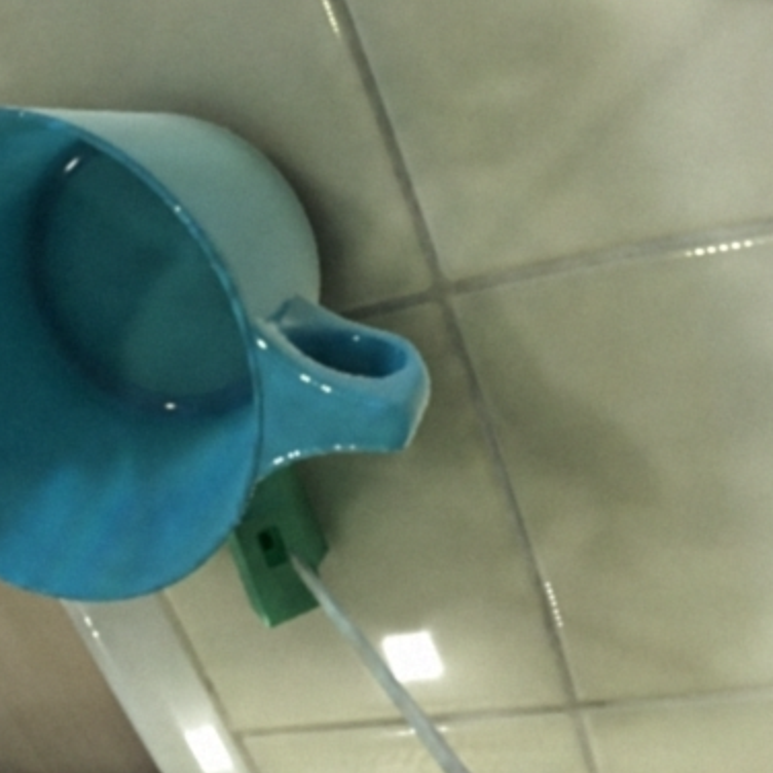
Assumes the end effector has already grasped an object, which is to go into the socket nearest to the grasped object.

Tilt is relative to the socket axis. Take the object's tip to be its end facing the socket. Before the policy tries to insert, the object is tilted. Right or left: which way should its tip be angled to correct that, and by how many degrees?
Left, 4 degrees
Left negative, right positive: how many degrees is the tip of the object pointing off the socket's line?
4°
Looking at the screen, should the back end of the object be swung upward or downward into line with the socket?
upward
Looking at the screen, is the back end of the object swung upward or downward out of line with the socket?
downward
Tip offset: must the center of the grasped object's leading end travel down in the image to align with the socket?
No
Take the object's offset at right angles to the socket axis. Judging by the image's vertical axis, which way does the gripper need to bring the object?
Up
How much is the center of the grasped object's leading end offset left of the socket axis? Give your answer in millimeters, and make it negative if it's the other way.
-2.8
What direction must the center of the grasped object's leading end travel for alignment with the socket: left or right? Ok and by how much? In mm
Left, 2.8 mm
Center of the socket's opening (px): (272, 546)
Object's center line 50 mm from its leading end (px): (356, 641)
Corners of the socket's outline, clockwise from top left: (255, 533), (276, 523), (290, 560), (268, 569)
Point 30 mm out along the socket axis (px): (314, 582)
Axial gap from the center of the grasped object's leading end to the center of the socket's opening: 6.2 mm
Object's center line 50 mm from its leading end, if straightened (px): (378, 627)
